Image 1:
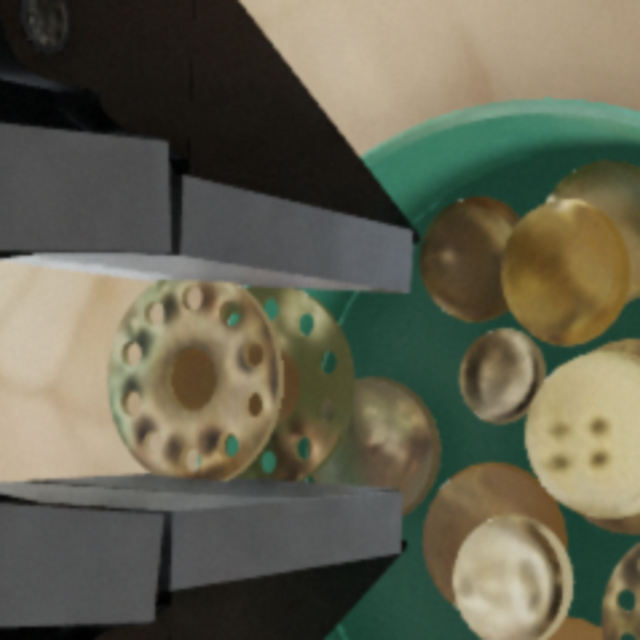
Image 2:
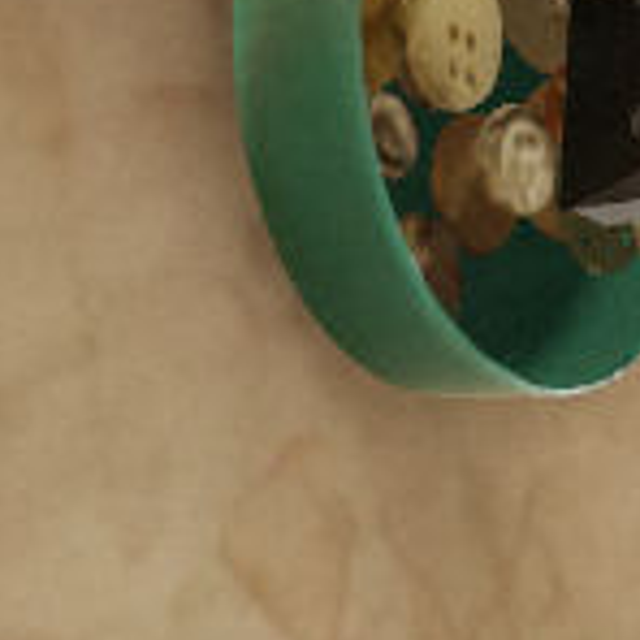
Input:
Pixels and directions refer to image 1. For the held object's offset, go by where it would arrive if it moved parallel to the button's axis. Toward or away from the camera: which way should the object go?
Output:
Away from the camera
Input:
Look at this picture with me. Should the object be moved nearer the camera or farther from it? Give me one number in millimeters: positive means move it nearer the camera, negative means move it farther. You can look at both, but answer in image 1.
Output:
-8.0 mm
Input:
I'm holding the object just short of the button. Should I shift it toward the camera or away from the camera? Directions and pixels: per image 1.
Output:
I should shift it away from the camera.
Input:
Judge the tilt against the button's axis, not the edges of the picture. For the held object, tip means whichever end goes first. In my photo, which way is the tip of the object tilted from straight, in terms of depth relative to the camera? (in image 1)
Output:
Toward the camera
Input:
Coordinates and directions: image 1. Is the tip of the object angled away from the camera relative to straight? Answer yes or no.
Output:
no
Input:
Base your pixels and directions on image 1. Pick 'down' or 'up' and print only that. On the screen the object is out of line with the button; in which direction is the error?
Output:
up
